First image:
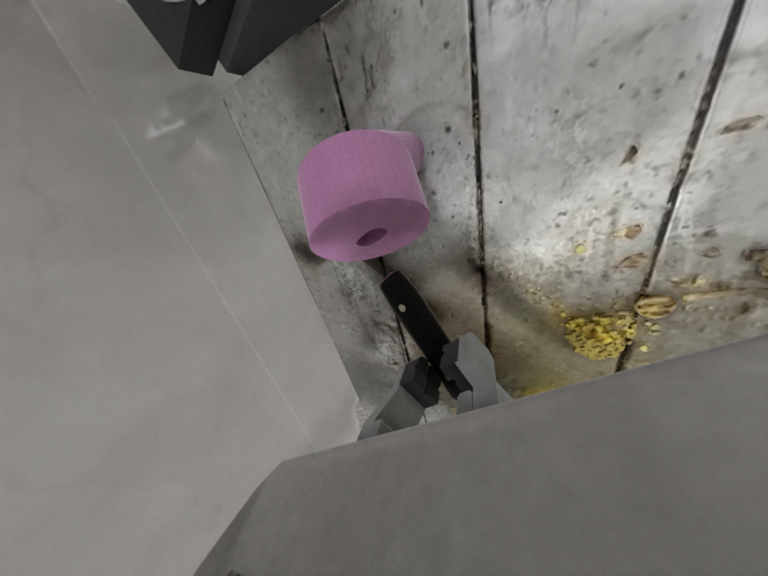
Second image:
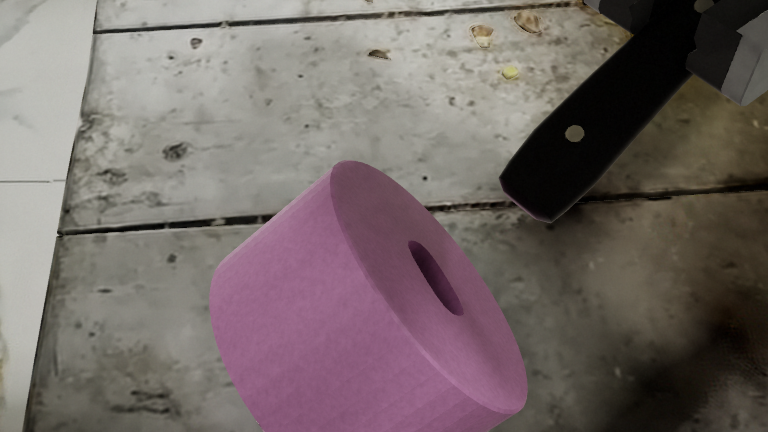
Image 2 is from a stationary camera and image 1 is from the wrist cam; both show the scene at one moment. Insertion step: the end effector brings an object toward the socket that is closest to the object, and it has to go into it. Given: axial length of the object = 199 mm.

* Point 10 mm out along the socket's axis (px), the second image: [469, 252]
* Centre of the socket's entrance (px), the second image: [435, 277]
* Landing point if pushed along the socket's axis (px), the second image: [432, 266]
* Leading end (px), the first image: [388, 275]
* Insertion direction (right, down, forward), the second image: [-0.75, 0.59, 0.31]
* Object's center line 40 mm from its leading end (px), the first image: [429, 338]
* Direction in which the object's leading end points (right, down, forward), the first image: [-0.53, -0.83, 0.19]
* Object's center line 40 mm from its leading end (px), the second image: [642, 80]
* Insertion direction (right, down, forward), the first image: [-0.25, -0.95, 0.21]
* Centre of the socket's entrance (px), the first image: [371, 237]
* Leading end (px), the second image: [516, 204]

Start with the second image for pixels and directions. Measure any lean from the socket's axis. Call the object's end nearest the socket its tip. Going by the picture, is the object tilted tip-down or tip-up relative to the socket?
tip-down

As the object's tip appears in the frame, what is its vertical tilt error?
Tip tilted down

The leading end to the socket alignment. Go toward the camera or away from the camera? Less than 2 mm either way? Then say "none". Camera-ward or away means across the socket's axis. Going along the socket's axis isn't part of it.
Toward
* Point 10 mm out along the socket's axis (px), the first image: [375, 253]
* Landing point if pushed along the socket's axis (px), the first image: [377, 235]
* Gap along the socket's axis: 25.1 mm

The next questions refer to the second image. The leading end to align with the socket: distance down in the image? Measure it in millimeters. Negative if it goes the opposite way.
+2.5

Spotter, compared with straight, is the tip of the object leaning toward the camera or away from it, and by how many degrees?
Toward the camera, 16°
